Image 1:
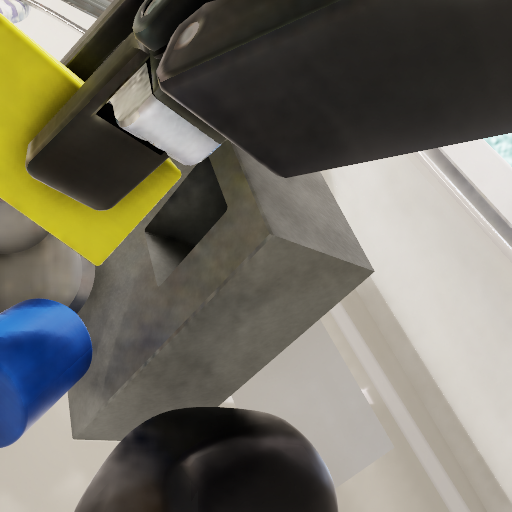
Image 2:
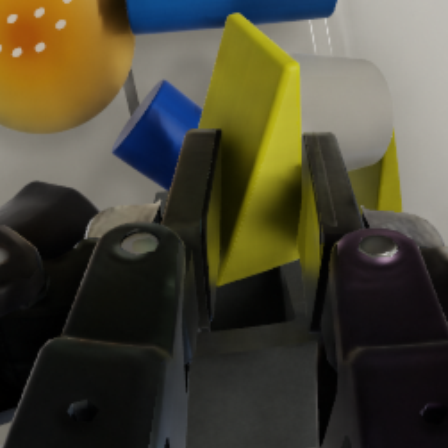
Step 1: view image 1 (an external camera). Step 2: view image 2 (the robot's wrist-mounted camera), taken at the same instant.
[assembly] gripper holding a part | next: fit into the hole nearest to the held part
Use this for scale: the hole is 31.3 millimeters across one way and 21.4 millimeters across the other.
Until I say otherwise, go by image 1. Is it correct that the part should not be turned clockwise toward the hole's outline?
No
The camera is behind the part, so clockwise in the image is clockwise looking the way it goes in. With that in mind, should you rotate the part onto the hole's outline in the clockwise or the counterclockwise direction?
Rotate it in the clockwise direction.
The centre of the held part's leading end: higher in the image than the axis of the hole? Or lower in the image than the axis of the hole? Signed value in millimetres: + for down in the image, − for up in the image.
-0.2
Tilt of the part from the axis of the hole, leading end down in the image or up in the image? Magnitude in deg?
13° down
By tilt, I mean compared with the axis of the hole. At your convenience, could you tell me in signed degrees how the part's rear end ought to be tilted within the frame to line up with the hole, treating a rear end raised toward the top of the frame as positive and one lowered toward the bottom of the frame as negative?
-13°
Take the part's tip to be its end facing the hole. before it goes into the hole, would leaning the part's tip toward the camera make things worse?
no
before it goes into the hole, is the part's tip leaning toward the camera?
no
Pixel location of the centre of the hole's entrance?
[182, 220]
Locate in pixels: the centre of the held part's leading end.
[126, 201]
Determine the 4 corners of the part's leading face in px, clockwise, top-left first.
[153, 138], [184, 174], [98, 268], [75, 224]
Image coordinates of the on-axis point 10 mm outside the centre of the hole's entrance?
[149, 209]
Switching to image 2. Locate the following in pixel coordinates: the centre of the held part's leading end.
[235, 231]
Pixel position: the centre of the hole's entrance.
[241, 289]
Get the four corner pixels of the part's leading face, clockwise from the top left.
[177, 204], [251, 183], [304, 259], [215, 289]
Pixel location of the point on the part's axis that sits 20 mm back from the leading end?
[226, 163]
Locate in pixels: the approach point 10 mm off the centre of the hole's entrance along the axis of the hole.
[236, 255]
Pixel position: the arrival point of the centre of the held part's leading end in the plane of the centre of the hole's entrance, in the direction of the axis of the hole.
[244, 288]
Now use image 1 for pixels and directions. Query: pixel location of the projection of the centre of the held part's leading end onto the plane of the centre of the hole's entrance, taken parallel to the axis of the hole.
[181, 219]
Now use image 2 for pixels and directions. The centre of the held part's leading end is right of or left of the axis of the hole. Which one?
Right
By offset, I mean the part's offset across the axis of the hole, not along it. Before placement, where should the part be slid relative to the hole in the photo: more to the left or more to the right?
It should be slid more to the left.
